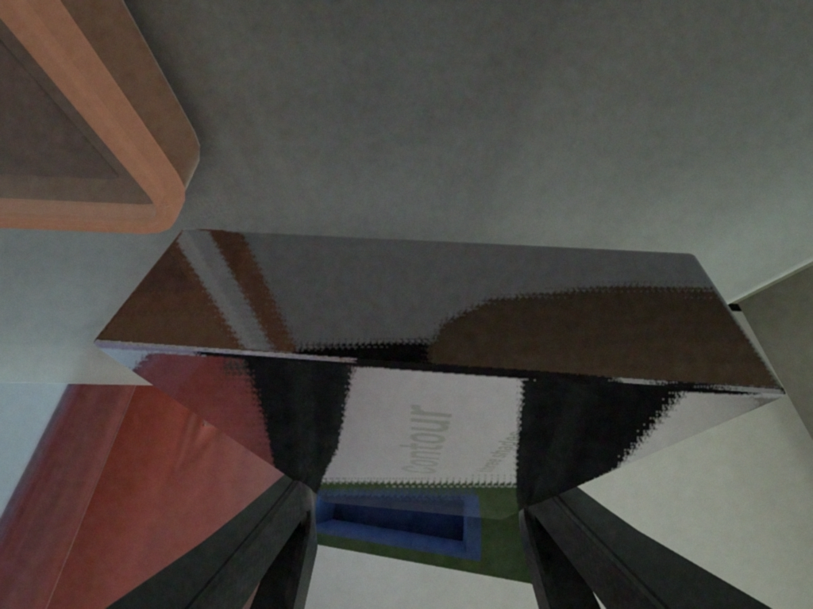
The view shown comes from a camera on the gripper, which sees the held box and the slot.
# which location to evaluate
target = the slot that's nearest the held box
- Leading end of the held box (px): [413, 482]
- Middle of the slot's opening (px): [389, 510]
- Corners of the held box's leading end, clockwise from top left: [335, 449], [497, 464], [502, 519], [324, 502]
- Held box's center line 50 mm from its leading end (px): [415, 441]
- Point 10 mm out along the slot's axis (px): [385, 513]
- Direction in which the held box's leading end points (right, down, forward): [0.01, 0.62, 0.79]
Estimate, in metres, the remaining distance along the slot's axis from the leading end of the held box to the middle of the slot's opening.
Hard to tell from nearly end-on: roughly 0.015 to 0.031 m. A look from the side would help.
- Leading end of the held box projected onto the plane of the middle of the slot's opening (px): [419, 482]
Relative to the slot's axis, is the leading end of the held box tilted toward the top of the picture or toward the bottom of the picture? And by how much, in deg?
Down, 9.8°
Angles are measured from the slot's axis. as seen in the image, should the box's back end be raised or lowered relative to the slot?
it should be lowered.
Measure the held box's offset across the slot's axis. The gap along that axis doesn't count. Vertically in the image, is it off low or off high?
High
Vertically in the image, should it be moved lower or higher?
Lower
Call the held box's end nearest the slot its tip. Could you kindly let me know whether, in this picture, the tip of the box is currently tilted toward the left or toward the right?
The tip is tilted toward the left.
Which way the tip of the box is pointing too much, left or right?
It points too much to the left.
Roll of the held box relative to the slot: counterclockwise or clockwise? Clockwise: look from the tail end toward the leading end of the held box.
Counterclockwise
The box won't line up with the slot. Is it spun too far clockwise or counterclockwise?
It's spun 2.9° too far counterclockwise.
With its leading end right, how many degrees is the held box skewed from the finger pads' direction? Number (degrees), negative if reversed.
-1.0
